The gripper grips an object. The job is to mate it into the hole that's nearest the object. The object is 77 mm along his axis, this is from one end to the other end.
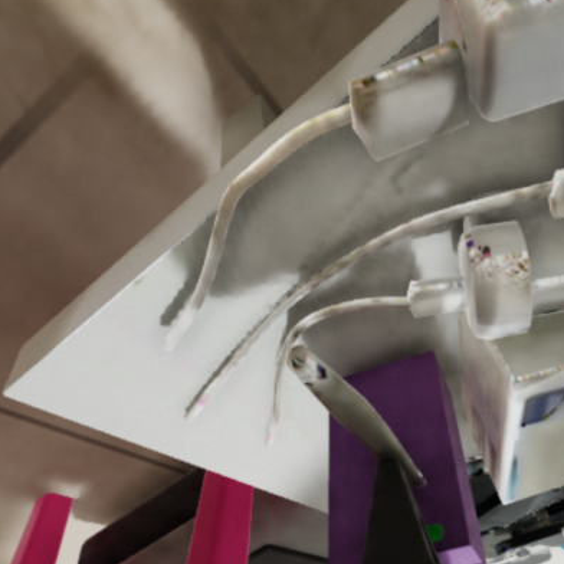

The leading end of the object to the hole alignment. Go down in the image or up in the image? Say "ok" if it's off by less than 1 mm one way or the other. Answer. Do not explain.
down

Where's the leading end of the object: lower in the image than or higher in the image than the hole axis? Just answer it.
higher

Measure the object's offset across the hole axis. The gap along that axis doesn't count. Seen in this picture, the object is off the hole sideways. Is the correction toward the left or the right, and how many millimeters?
Toward the right, 3.5 mm

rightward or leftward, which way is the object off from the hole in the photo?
leftward

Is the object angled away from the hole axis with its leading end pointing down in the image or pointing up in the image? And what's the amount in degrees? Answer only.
up, 4 degrees

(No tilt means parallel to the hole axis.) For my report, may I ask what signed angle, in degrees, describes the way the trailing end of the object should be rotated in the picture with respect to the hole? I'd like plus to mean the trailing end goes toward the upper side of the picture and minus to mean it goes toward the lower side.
+4°

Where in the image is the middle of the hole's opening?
(426, 534)

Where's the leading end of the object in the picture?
(416, 485)

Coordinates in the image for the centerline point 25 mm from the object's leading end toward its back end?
(390, 457)

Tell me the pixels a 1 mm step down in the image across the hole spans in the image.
3.1

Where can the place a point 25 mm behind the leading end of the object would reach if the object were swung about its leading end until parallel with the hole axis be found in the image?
(390, 452)

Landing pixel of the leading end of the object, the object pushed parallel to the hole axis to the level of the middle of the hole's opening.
(417, 487)
